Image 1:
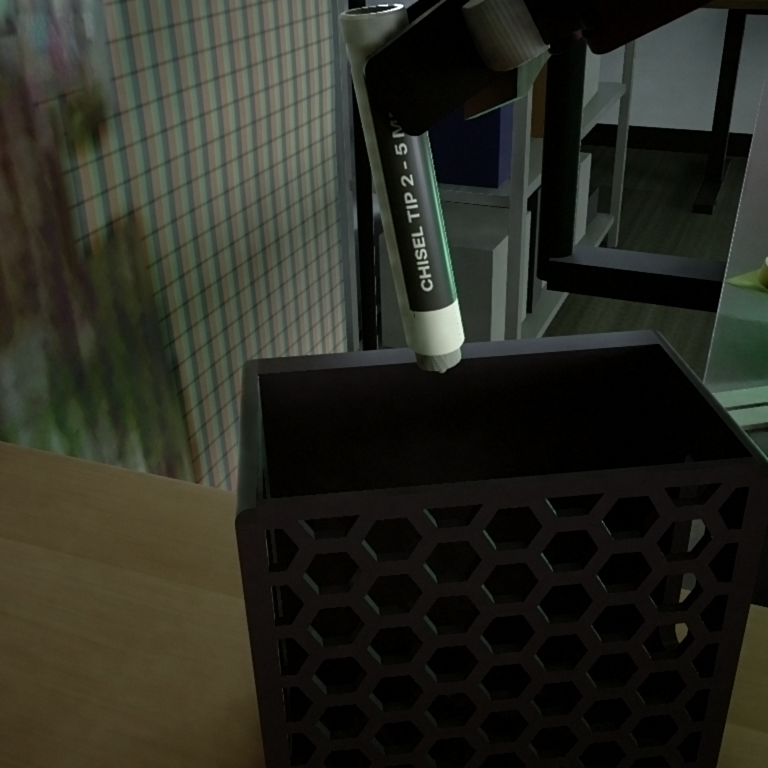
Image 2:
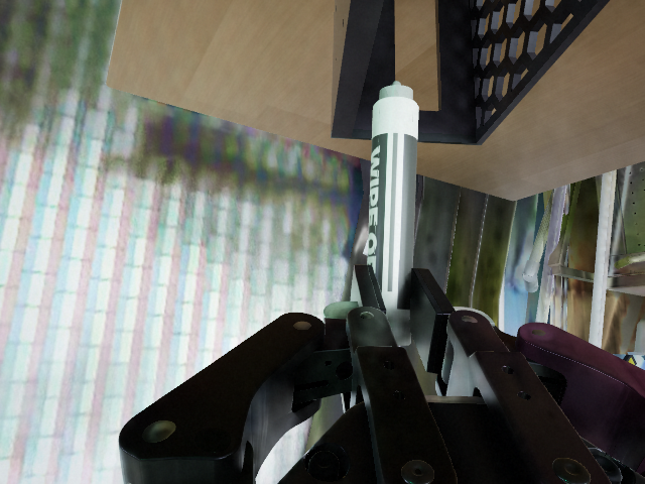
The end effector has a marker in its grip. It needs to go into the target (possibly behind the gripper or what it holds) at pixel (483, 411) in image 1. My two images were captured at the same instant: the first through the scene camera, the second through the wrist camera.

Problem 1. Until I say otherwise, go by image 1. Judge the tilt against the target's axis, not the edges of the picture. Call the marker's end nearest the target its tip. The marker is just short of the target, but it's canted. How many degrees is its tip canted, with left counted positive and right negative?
-9°
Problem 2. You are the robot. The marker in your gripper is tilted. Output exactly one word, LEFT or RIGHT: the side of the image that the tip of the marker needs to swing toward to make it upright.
LEFT
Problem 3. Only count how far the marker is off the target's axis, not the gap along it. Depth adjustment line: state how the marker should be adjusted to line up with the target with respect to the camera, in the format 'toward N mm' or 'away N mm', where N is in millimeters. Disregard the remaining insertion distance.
toward 18 mm
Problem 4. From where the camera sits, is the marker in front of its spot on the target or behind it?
behind
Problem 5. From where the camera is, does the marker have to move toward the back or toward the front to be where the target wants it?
front
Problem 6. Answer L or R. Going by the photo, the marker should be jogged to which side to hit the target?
R
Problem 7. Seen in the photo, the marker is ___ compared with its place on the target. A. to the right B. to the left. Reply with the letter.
B
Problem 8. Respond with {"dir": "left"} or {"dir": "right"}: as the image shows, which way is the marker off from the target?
{"dir": "left"}
